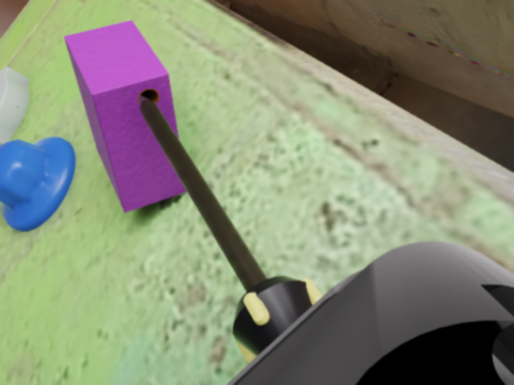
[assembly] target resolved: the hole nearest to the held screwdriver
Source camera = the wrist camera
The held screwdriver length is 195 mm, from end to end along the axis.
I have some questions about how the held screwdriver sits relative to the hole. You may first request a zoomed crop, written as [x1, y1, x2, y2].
[50, 20, 180, 150]
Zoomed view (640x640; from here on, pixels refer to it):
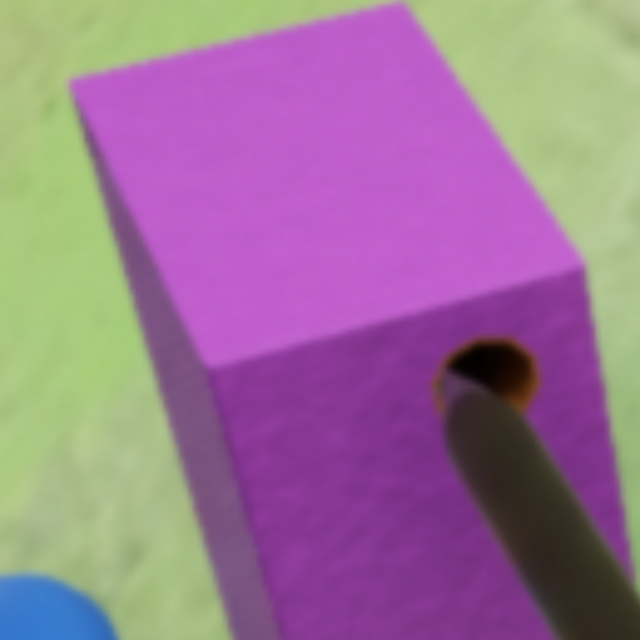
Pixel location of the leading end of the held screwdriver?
[442, 365]
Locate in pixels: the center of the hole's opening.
[486, 384]
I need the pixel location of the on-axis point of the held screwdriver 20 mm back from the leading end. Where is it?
[534, 515]
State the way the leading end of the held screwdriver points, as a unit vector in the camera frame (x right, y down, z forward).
[-0.44, -0.60, 0.67]
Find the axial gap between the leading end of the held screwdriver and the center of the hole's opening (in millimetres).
7.0
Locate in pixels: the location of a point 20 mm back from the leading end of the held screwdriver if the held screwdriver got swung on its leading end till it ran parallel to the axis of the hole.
[533, 520]
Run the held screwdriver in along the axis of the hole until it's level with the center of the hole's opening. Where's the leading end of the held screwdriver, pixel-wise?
[413, 316]
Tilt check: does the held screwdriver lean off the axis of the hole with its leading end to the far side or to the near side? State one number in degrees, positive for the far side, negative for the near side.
1
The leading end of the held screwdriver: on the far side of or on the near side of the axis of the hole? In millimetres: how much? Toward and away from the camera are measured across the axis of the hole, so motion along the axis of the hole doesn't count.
8.1 mm to the near side
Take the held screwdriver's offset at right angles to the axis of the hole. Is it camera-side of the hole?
Yes.
